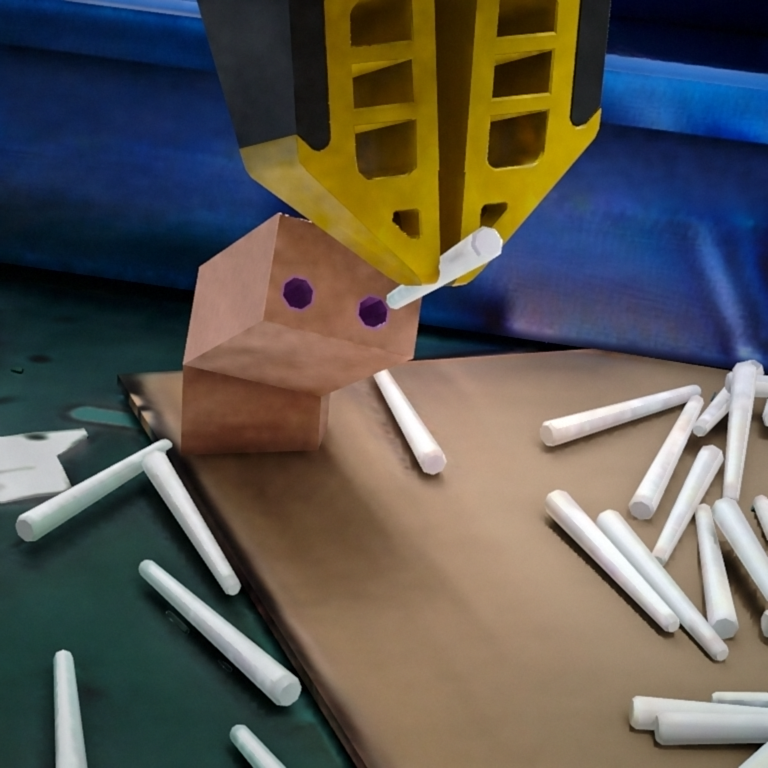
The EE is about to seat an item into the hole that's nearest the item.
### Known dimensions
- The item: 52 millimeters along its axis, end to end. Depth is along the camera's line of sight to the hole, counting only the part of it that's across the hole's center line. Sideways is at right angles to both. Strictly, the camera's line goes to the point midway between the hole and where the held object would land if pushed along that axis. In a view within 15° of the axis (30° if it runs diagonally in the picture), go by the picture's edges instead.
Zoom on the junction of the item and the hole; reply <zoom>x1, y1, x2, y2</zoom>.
<zoom>340, 260, 460, 380</zoom>
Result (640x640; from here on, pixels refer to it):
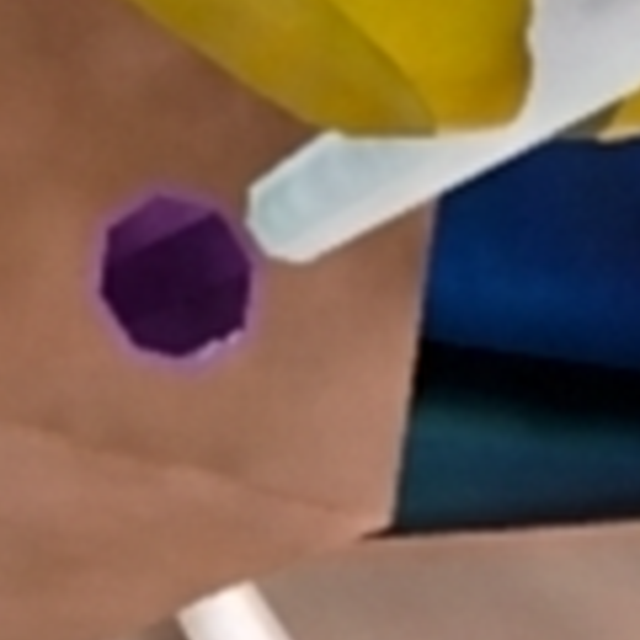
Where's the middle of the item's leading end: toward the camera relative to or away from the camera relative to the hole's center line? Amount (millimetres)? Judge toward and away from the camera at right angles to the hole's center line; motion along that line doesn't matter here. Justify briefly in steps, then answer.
Leading end at (285, 219), hole at (176, 279)
Gap along the axis ≈ 9.3 mm
Pushed straight in, it lands at (184, 269)
Its miss has a component of 11.8 px away from the camera
Scale that way ≈ 24.31 px/mm
Offset = 11.8 / 24.31 = 0.5 mm
Answer: away, 0.5 mm
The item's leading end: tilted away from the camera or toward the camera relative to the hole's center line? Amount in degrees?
away, 5°
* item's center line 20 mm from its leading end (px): (464, 107)
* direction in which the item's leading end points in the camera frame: [-0.30, 0.15, 0.94]
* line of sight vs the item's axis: 21°
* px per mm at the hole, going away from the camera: 24.3
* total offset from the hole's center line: 0.5 mm
